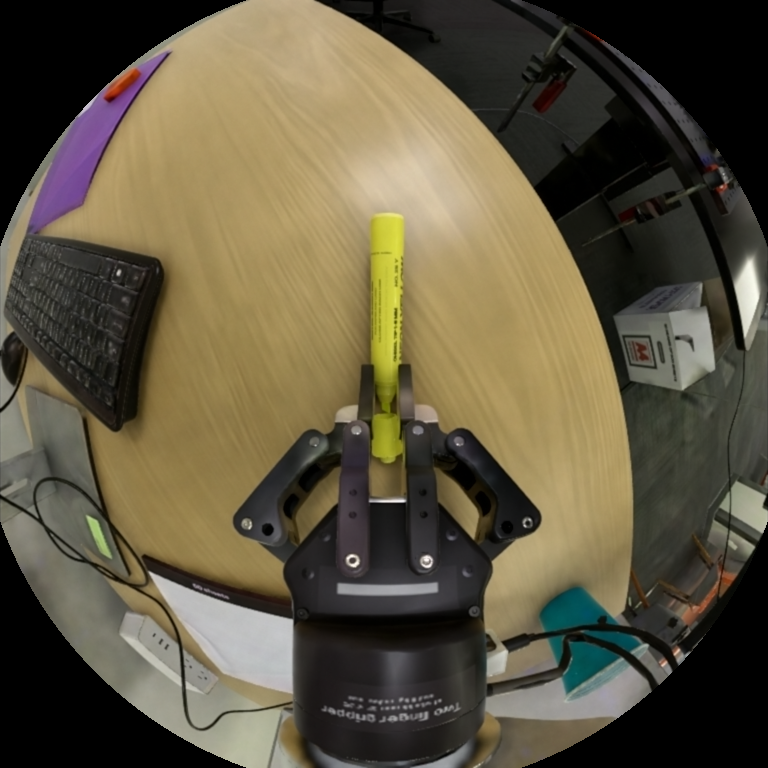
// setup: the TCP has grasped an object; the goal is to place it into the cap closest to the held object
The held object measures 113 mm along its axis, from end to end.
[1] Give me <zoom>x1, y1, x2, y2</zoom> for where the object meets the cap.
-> <zoom>340, 360, 440, 460</zoom>
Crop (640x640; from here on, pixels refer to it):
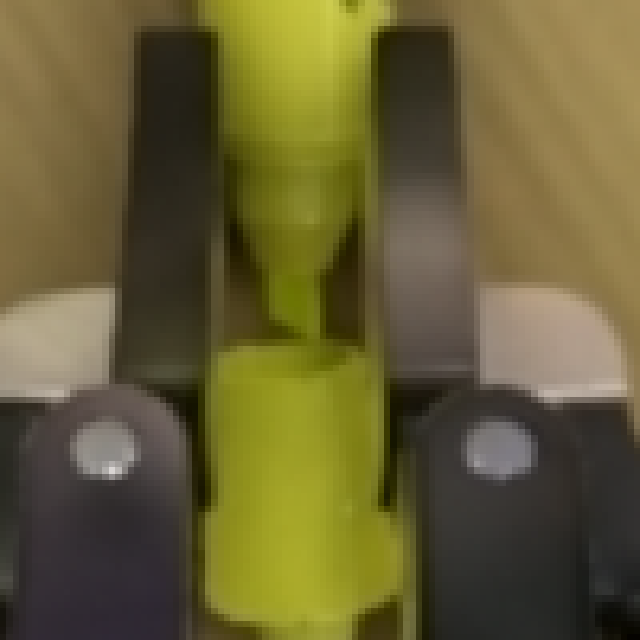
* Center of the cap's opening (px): (281, 361)
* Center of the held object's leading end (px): (302, 336)
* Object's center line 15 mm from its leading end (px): (304, 187)
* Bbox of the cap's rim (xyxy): [210, 343, 352, 380]
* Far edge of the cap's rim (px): (280, 344)
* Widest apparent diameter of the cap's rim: 142 px
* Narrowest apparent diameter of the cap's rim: 35 px
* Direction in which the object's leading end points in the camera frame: [-0.01, 0.94, 0.34]
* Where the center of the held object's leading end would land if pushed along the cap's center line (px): (303, 345)

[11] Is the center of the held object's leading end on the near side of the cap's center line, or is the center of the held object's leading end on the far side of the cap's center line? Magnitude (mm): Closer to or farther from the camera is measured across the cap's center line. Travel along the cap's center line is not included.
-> Hard to tell from this view: somewhere between 1.0 mm to the near side and 9.0 mm to the far side. I'd look again from closer, or from another side.

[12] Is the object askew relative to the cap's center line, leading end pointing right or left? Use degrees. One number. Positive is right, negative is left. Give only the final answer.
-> -5

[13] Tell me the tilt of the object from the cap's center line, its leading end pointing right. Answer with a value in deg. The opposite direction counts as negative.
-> -5

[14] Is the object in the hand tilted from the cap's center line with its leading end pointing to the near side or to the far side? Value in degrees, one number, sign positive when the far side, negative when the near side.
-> +12

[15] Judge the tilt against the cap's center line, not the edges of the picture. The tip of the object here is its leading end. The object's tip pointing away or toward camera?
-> away
